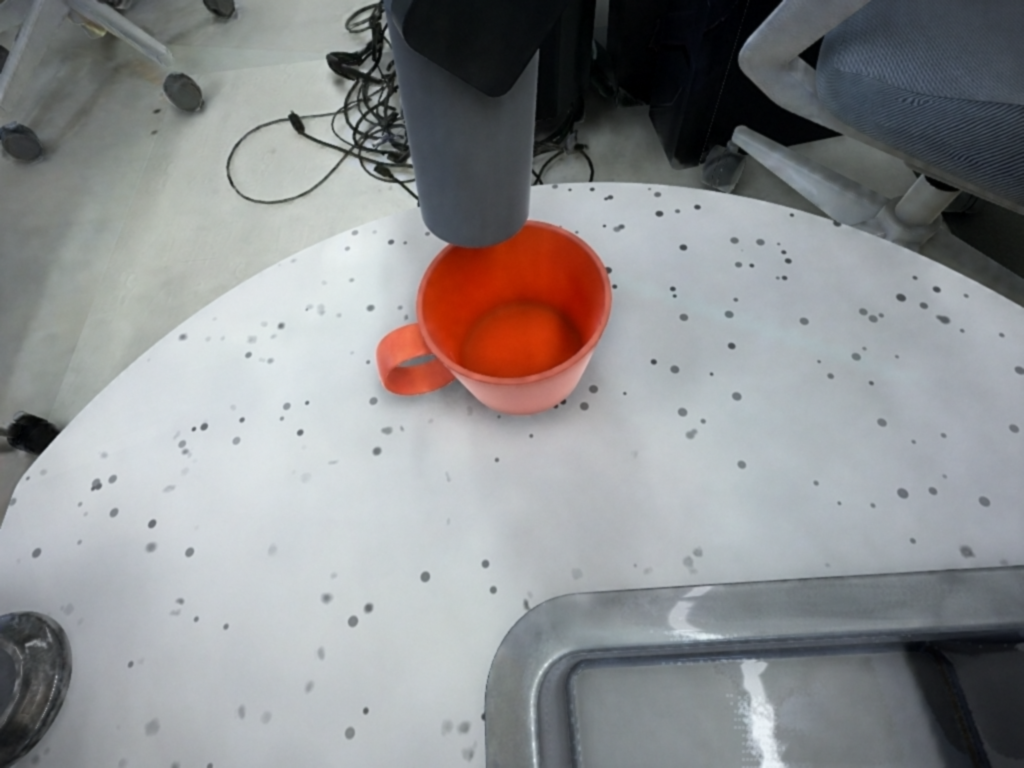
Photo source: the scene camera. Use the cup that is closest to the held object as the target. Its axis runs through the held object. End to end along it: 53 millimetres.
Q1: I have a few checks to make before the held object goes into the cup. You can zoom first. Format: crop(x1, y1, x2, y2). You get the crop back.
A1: crop(310, 30, 760, 480)
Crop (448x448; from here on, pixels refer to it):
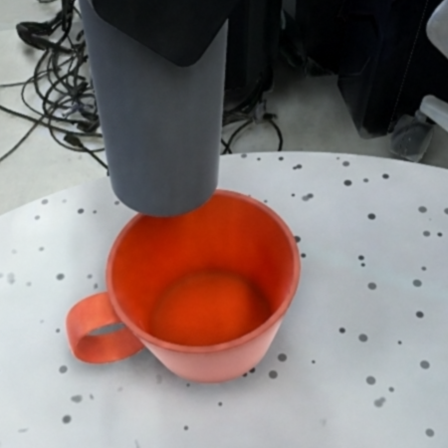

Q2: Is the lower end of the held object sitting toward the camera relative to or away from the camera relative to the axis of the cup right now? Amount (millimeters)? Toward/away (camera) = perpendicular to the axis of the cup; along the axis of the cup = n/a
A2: Away, 11.3 mm

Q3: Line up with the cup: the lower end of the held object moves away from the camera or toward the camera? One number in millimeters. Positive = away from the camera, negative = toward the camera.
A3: -11.3

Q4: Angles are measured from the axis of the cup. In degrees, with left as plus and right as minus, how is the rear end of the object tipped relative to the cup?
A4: -7°

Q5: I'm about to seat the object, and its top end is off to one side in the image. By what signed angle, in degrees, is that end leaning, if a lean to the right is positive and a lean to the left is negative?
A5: 7°

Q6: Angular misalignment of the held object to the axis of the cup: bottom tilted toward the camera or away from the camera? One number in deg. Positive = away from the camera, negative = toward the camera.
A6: -4

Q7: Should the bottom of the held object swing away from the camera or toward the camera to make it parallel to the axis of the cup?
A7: Away
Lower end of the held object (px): (165, 183)
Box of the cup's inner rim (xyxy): [111, 193, 293, 346]
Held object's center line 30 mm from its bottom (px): (158, 69)
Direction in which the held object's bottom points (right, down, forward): [-0.02, 0.50, 0.87]
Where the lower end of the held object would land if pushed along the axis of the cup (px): (176, 236)
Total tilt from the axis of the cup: 8°
